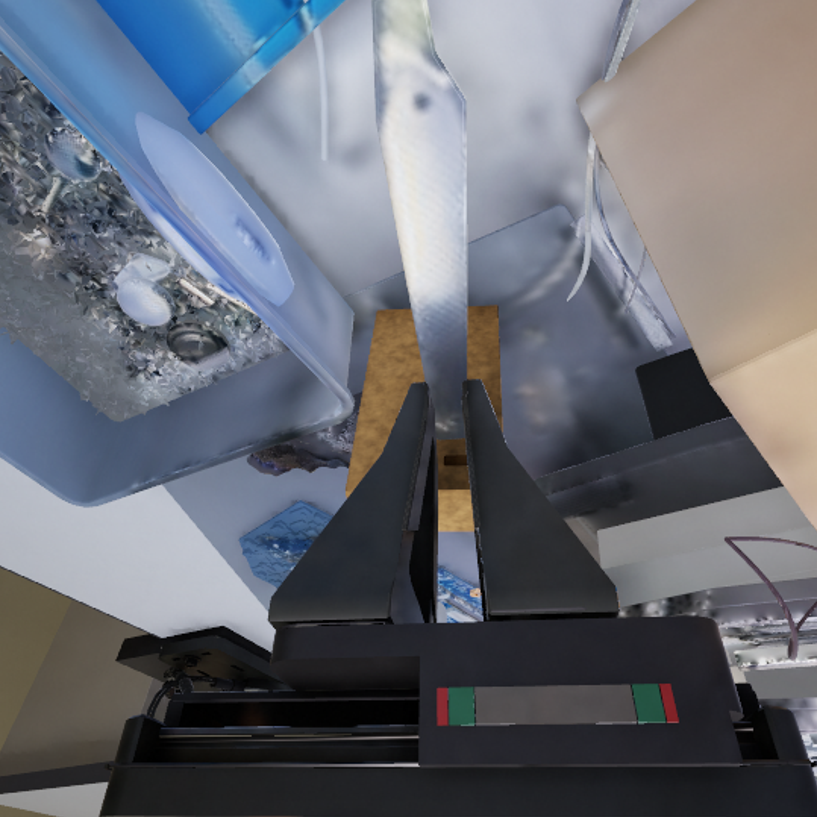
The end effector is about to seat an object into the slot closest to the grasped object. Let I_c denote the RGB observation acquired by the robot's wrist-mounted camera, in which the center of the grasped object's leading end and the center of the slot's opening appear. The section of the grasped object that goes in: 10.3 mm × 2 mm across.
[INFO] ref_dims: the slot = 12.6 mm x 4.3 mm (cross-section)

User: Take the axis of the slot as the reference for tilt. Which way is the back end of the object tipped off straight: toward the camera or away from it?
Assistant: The back end is tipped toward the camera.
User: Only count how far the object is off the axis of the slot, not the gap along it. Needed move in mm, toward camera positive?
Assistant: -2 mm
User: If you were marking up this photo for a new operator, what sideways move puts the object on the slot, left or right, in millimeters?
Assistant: Right, 3 mm
